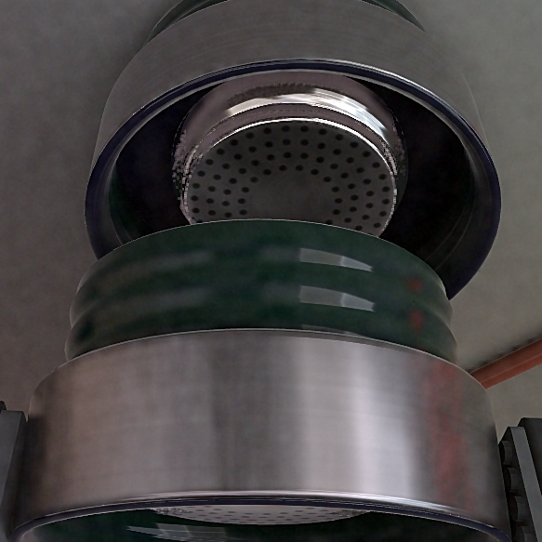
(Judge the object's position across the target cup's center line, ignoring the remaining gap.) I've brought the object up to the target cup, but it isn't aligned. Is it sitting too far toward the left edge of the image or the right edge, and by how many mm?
The left edge, 5.3 mm
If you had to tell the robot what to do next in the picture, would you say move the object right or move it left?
I'd say move it right.
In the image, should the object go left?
No
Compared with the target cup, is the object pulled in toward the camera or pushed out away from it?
Pushed out
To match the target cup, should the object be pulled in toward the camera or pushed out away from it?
Pulled in
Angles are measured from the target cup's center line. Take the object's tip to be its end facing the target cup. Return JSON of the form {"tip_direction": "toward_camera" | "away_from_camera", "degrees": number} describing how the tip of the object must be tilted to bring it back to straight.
{"tip_direction": "away_from_camera", "degrees": 15}
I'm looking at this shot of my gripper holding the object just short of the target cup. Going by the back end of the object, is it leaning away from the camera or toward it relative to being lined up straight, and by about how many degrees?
Away from the camera, 15°
